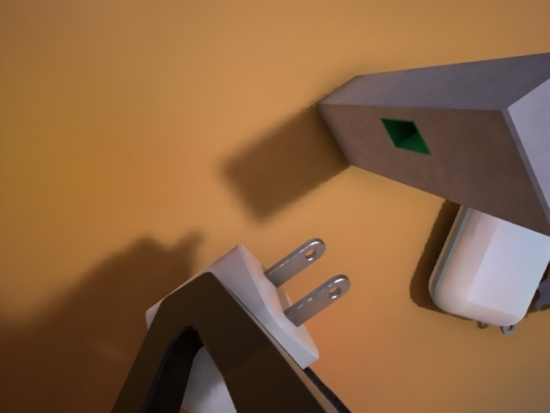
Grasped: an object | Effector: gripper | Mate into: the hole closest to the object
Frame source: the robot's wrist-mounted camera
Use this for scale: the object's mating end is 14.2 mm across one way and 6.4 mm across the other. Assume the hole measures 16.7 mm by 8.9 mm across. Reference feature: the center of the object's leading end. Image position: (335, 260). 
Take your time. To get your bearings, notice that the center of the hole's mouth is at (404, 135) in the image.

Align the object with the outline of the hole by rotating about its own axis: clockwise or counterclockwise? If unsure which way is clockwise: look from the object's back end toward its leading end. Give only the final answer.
Counterclockwise
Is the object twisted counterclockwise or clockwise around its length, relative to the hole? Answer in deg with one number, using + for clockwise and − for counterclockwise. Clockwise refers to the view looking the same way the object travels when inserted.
26
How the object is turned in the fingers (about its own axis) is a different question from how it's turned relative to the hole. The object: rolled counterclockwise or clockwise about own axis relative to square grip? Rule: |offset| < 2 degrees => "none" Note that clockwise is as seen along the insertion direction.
Clockwise
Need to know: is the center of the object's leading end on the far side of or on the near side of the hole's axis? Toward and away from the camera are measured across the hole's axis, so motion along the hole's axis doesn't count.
Near side
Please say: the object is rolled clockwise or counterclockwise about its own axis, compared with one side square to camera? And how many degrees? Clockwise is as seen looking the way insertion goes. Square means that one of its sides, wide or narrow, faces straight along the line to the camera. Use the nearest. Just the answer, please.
Counterclockwise, 36 degrees
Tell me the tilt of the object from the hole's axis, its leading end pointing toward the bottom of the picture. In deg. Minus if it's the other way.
0
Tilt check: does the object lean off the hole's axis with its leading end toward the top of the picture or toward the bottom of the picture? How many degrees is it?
0 degrees
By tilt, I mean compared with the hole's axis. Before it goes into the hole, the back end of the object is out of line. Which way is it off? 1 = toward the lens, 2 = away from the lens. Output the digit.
2
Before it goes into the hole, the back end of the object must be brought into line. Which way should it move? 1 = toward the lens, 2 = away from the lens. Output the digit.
1
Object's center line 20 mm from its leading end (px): (266, 308)
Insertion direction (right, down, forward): [0.82, -0.56, 0.06]
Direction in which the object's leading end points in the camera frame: [0.81, -0.58, -0.06]
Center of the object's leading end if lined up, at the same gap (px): (296, 209)
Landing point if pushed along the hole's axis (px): (450, 179)
